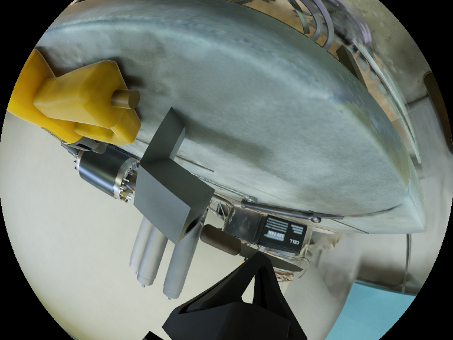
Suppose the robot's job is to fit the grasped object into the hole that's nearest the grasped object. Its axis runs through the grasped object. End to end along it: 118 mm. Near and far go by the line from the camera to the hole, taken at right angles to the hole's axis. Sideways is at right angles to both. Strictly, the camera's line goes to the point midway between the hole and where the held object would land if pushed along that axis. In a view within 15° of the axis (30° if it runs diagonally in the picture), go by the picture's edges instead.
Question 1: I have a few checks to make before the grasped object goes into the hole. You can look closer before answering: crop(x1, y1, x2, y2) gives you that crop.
crop(170, 180, 270, 280)
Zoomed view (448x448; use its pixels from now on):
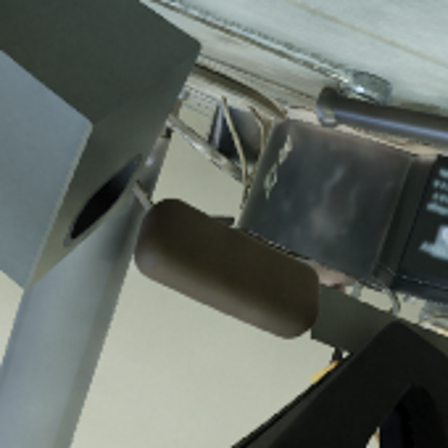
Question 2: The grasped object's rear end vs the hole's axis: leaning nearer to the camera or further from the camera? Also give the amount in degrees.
22 degrees further
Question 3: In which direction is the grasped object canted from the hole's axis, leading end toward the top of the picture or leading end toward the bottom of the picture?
Down
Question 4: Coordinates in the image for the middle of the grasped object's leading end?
(143,227)
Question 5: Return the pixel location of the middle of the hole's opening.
(103,200)
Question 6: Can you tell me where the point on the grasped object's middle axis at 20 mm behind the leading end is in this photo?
(248,279)
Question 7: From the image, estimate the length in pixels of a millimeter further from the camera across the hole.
1.4
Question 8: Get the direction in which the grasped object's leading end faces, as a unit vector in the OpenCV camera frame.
[-0.83, -0.53, -0.18]
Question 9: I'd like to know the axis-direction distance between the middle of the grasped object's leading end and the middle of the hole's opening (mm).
7.0
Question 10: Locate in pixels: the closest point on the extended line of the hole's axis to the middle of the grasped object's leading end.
(139,227)
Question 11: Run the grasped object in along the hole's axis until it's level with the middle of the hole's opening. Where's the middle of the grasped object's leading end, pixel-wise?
(108,201)
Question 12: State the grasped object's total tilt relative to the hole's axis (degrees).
24
